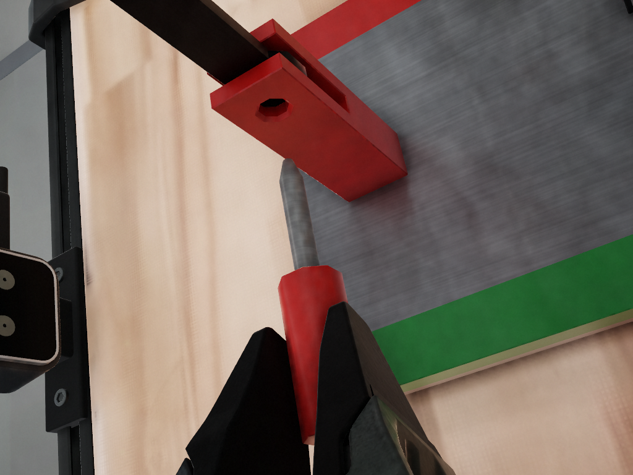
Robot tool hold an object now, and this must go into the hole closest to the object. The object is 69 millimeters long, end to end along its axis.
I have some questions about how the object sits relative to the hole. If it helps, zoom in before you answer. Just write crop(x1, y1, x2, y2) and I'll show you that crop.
crop(160, 50, 410, 300)
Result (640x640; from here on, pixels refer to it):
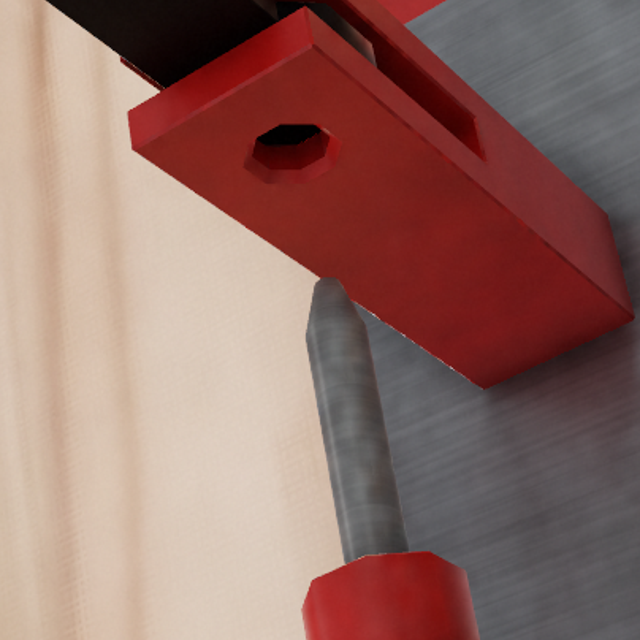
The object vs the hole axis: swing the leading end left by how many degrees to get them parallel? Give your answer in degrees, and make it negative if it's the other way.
0
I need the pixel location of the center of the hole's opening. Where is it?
(292, 154)
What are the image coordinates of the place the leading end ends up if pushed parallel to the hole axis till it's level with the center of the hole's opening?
(304, 162)
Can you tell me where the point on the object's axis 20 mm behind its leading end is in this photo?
(359, 460)
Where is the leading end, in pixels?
(326, 282)
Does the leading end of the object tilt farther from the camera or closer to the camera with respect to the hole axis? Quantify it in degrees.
1° farther
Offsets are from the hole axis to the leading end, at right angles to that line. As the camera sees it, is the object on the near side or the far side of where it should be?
the far side
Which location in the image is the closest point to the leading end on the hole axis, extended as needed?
(314, 274)
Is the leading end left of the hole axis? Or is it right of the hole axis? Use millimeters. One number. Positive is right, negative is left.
+1.1
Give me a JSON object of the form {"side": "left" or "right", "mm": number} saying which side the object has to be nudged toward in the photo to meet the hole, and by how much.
{"side": "left", "mm": 1.1}
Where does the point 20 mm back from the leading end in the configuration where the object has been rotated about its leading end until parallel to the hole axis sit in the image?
(359, 461)
